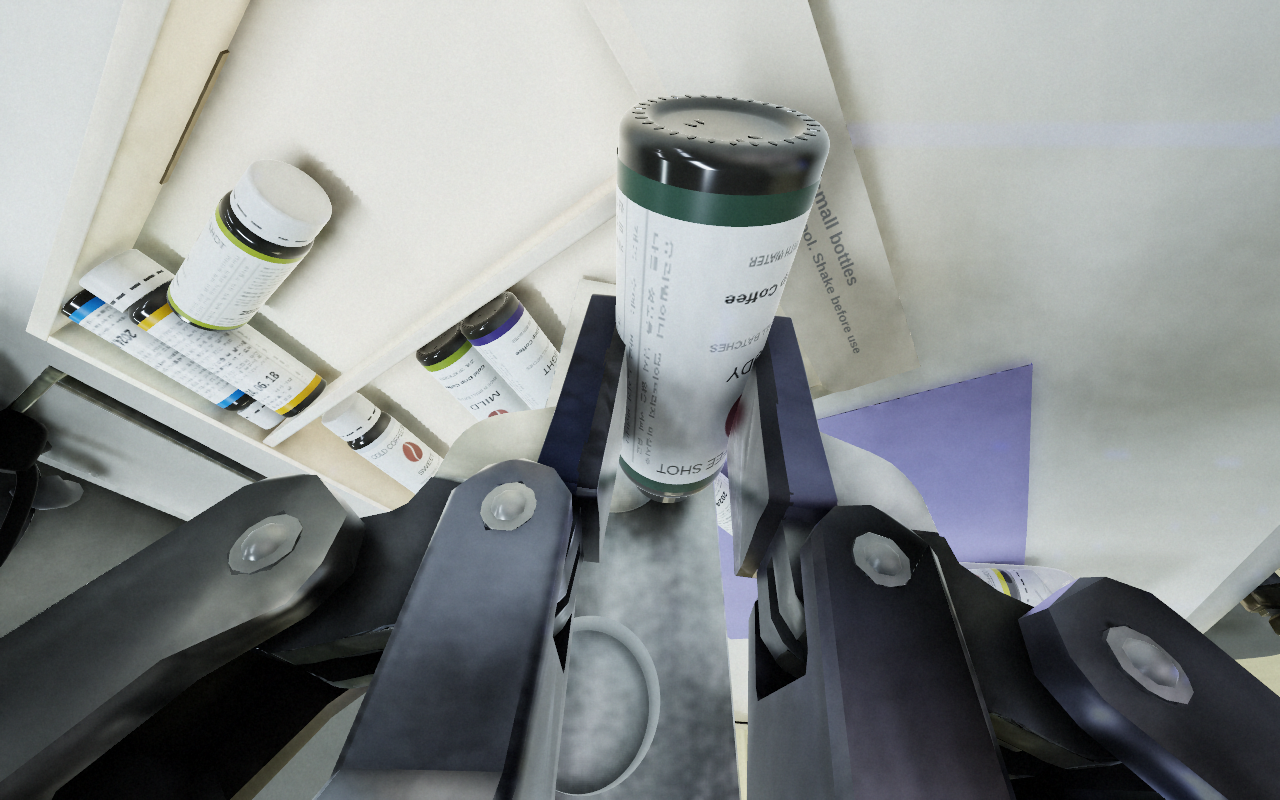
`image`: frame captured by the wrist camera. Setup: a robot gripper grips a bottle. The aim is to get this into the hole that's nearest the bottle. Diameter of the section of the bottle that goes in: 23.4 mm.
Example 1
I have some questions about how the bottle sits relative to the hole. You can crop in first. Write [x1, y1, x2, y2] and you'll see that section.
[450, 10, 1060, 620]
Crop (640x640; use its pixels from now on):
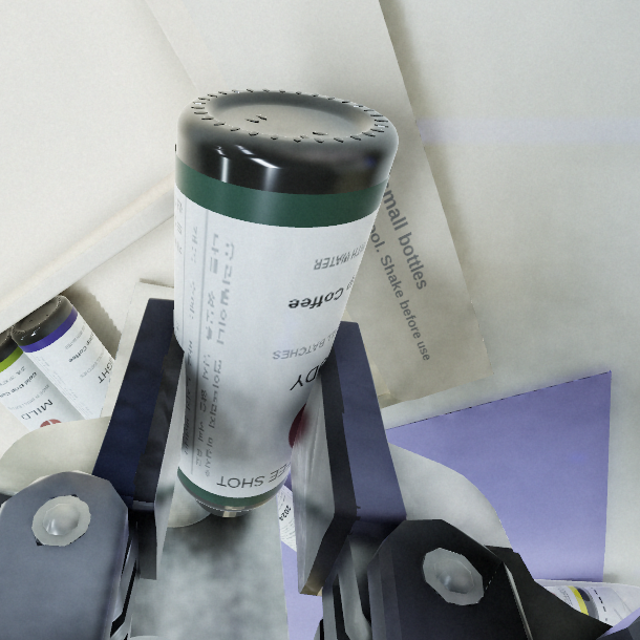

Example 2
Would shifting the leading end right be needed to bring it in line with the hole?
no

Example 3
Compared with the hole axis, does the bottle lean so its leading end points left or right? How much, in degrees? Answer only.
right, 7°

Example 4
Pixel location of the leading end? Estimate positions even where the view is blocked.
[226, 484]

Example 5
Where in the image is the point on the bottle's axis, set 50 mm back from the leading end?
[260, 282]

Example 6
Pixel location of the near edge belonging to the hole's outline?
[154, 524]

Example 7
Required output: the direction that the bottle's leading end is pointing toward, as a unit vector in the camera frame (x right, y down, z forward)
[-0.05, 0.68, 0.73]

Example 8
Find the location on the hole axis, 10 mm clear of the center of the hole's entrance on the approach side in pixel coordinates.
[176, 452]

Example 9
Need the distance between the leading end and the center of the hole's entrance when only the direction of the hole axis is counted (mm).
3.1 mm

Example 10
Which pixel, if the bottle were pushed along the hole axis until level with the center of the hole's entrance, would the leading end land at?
[223, 492]

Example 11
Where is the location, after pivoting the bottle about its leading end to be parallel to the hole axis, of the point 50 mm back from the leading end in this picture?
[304, 289]
